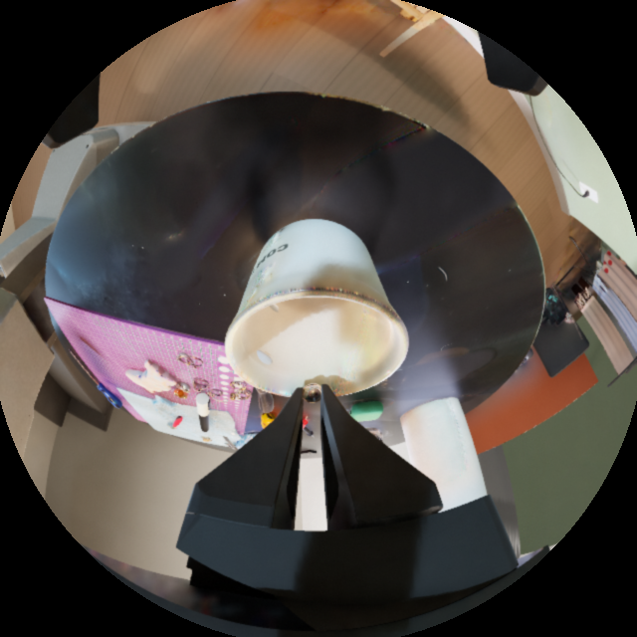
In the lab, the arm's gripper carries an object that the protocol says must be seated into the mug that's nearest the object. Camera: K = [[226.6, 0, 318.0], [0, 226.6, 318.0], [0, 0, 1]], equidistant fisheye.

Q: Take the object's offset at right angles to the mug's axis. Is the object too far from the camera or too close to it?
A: Too far from the camera, by 23 mm.

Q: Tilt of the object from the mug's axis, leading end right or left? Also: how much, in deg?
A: 0 deg

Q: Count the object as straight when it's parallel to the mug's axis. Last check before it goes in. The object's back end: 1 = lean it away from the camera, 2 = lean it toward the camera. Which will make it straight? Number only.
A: 1

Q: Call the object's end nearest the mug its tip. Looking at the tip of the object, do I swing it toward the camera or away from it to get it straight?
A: Toward

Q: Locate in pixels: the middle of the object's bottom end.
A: [312, 392]

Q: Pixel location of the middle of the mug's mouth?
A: [315, 363]

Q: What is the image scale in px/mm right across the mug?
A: 2.4

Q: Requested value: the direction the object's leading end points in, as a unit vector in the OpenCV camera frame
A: [-0.05, -0.40, 0.91]

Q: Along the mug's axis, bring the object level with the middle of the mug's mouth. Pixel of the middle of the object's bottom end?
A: [312, 387]

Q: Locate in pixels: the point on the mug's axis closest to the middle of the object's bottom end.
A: [315, 368]
